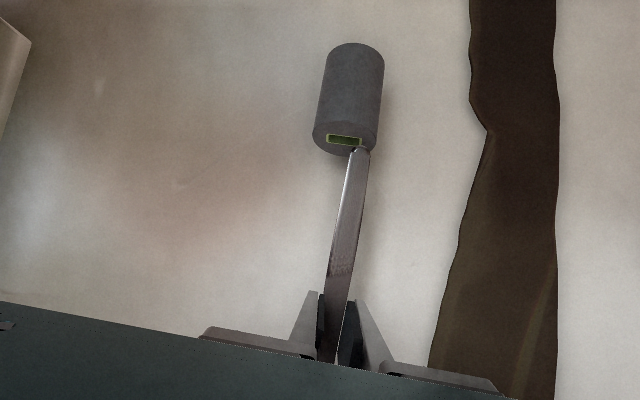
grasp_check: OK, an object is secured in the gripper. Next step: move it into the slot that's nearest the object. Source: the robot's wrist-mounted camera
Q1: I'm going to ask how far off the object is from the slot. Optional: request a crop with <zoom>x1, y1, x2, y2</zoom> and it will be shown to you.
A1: <zoom>320, 120, 450, 250</zoom>
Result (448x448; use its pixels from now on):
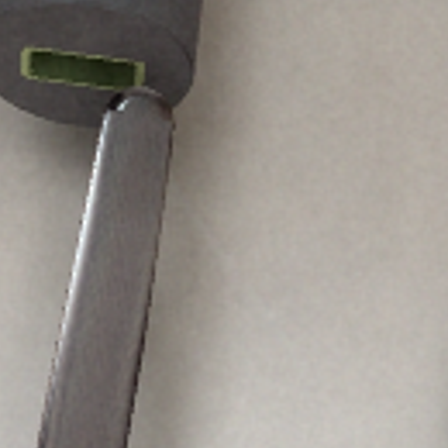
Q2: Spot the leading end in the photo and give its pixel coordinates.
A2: x=144, y=86
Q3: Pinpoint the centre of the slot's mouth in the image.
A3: x=82, y=70
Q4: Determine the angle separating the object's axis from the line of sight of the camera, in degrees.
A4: 66 degrees
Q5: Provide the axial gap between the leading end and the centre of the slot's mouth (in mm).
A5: 1.3 mm
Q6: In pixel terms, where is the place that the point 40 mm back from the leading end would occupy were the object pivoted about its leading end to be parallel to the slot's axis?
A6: x=108, y=362
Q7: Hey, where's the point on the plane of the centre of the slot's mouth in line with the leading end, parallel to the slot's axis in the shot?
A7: x=145, y=78
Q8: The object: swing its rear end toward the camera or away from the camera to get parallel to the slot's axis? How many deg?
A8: toward, 9 degrees
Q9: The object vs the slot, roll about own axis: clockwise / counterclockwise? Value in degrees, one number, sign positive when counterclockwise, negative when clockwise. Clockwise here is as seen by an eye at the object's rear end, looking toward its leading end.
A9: -2
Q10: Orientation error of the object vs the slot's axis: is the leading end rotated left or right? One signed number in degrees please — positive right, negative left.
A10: 1
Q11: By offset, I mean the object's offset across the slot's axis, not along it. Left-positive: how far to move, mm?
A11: 8.5 mm
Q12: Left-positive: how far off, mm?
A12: -8.5 mm
